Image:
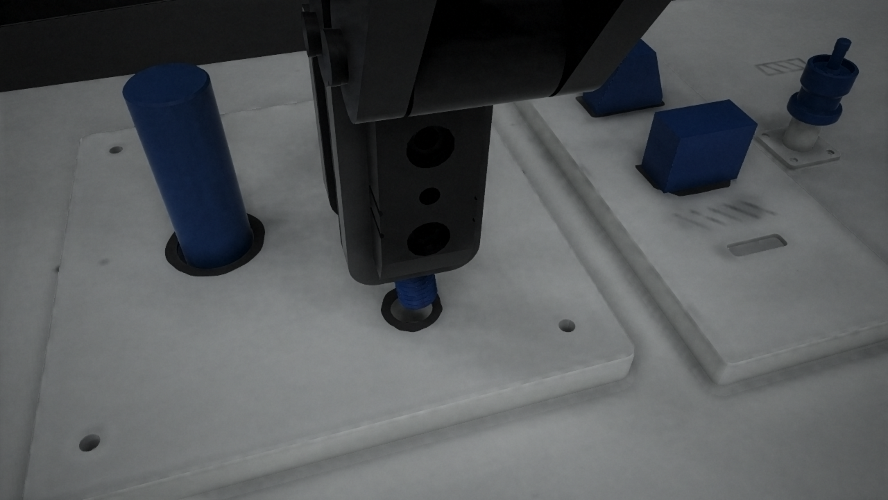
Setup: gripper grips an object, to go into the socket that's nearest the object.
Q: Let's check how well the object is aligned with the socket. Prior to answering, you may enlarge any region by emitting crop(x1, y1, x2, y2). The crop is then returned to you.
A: crop(380, 250, 480, 350)
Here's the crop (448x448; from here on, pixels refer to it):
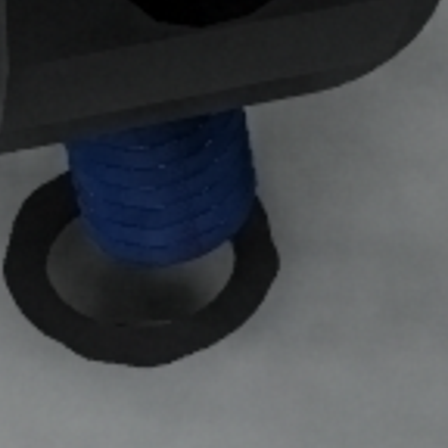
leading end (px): (169, 199)
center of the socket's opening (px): (140, 253)
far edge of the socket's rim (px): (137, 182)
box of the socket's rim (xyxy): [44, 183, 235, 327]
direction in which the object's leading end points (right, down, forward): [0.11, 0.70, 0.70]

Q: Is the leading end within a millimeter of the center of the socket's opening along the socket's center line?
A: no
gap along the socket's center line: 6 mm
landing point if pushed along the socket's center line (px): (172, 284)
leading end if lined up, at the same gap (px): (136, 168)

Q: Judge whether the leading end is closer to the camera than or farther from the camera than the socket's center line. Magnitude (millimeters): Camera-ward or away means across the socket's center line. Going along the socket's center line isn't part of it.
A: closer, 2 mm

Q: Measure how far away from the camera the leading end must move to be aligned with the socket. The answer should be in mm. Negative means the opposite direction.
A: 2

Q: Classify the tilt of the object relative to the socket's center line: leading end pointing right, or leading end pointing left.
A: right

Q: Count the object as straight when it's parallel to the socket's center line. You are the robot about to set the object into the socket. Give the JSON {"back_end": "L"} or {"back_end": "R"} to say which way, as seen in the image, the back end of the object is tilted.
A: {"back_end": "L"}
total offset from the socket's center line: 2 mm
